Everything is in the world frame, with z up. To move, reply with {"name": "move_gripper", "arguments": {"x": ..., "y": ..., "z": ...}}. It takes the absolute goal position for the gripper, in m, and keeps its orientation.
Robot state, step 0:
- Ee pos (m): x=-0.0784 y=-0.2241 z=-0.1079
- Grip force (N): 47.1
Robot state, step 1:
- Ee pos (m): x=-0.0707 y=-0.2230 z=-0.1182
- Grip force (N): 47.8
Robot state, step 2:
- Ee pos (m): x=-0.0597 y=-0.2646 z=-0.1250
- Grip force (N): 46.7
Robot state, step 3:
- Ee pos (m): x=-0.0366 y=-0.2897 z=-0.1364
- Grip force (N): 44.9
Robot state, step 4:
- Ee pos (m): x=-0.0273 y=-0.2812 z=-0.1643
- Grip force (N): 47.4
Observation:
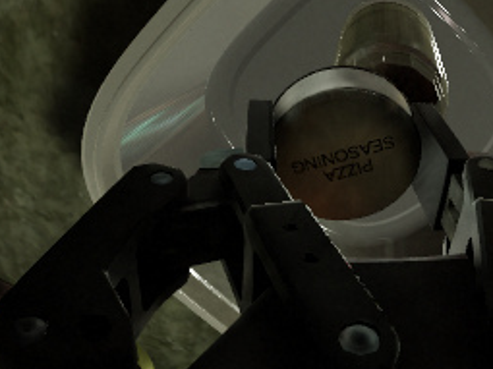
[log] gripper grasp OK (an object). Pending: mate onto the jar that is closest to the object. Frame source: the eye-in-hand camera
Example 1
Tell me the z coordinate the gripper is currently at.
-0.1643
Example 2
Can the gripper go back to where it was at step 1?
{"name": "move_gripper", "arguments": {"x": -0.0707, "y": -0.2230, "z": -0.1182}}
